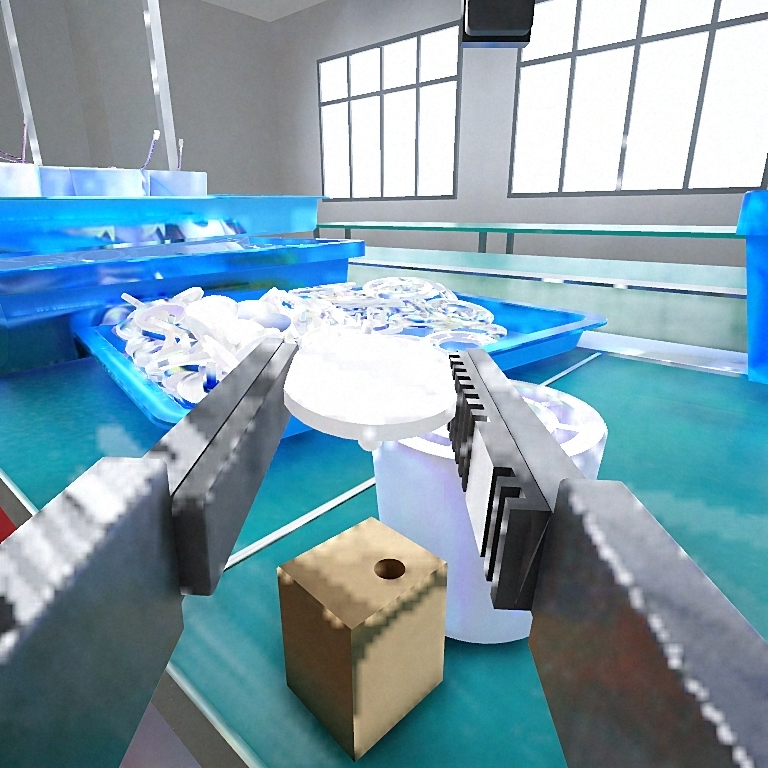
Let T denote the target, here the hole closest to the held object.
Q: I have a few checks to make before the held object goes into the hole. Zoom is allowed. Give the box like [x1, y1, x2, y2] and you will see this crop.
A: [170, 280, 550, 660]
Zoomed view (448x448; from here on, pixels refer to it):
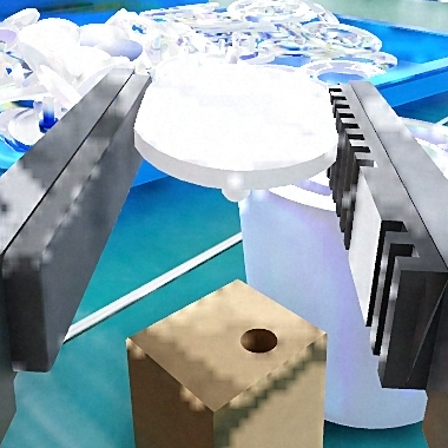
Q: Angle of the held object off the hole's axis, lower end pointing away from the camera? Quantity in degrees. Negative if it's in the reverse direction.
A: 10.9
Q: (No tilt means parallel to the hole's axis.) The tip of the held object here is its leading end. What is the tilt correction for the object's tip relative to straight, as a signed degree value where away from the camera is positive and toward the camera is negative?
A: -10.9°
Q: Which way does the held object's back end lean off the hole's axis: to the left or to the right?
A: Right
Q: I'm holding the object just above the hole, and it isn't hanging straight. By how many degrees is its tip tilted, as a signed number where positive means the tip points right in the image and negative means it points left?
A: -3.0°
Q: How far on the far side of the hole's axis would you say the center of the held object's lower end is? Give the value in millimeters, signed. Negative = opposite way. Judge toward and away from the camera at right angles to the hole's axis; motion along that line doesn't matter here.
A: 2
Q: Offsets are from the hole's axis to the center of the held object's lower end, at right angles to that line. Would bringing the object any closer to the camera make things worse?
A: No
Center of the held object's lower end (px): [235, 195]
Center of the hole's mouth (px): [258, 340]
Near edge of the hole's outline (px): [259, 353]
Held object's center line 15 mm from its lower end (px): [239, 115]
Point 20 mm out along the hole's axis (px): [258, 239]
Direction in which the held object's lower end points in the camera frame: [-0.05, 0.87, 0.49]
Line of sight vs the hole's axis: 51.2 degrees
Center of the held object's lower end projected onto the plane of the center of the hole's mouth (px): [237, 334]
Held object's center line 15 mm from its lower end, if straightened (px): [234, 108]
